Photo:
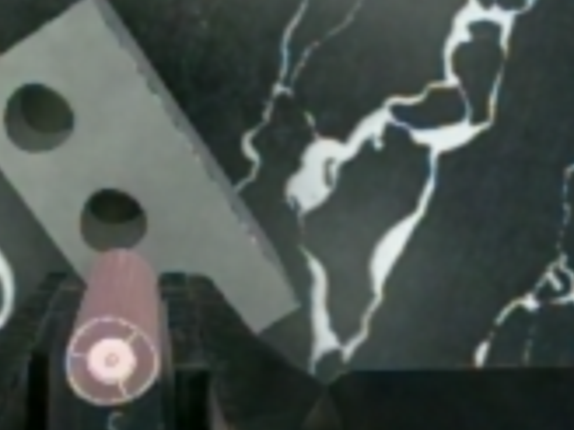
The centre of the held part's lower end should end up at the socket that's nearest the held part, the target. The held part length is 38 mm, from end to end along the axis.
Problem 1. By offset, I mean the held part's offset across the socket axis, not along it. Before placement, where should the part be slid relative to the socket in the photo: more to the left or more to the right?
It should be slid more to the left.
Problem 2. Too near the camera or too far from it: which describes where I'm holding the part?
Too far from it.
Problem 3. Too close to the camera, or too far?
Too far.
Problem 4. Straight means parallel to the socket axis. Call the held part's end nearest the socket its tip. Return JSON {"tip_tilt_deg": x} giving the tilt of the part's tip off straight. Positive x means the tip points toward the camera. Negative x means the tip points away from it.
{"tip_tilt_deg": -3.5}
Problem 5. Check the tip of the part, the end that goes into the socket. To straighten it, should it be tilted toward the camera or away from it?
Toward the camera
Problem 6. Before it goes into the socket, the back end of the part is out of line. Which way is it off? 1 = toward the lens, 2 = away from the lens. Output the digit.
1
